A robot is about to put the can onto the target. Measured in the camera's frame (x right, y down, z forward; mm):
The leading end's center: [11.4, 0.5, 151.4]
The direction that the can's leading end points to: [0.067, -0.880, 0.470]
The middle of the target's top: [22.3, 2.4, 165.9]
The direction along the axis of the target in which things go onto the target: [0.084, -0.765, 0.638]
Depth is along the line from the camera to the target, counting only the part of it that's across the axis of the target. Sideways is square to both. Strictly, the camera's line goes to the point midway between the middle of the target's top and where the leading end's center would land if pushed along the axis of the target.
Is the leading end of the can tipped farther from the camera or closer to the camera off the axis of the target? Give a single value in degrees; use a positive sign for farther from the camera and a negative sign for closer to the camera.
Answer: -12
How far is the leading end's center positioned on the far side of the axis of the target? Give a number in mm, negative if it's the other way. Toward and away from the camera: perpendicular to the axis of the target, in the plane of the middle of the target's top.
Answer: -13
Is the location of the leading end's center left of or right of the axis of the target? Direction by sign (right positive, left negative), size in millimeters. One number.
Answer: -9
